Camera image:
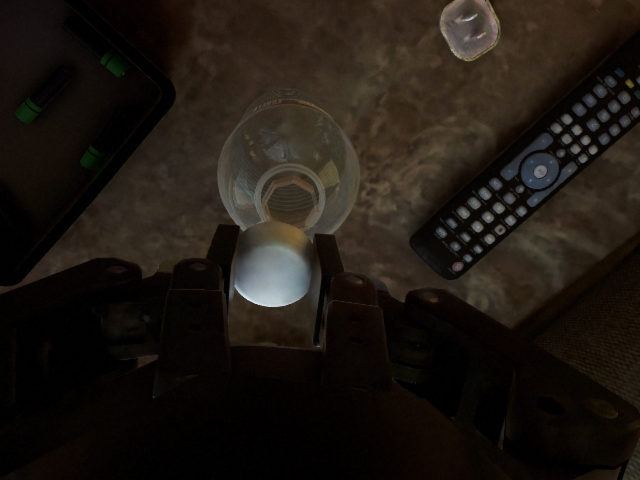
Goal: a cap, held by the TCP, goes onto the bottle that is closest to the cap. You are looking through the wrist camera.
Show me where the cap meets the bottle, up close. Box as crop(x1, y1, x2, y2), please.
crop(180, 160, 350, 330)
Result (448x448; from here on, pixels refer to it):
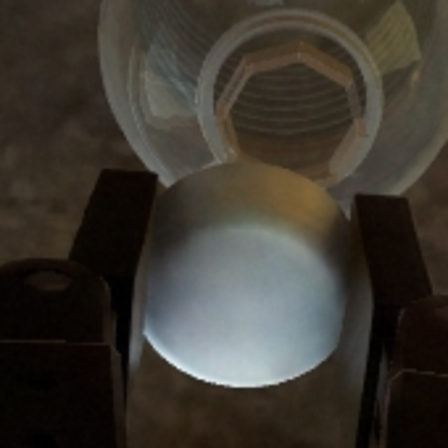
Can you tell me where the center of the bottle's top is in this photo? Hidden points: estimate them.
(291, 126)
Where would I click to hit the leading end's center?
(247, 254)
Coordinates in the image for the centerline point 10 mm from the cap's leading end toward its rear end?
(244, 302)
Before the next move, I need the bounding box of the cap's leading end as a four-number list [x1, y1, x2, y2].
[137, 160, 356, 340]
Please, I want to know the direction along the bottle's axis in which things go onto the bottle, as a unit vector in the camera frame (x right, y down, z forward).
[-0.06, -0.32, 0.95]
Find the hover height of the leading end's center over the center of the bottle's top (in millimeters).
31.0 mm
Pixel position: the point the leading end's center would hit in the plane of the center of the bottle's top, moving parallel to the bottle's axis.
(250, 179)
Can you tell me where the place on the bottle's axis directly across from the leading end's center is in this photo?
(295, 194)
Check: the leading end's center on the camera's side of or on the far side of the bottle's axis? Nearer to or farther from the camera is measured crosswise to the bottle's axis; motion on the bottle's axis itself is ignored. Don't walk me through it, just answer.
far side
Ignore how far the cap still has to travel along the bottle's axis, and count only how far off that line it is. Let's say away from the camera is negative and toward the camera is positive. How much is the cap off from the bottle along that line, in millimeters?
-7.7 mm
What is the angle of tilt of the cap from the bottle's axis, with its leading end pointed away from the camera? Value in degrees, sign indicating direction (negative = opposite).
-14
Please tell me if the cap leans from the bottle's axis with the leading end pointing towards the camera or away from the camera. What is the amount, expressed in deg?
towards, 14°
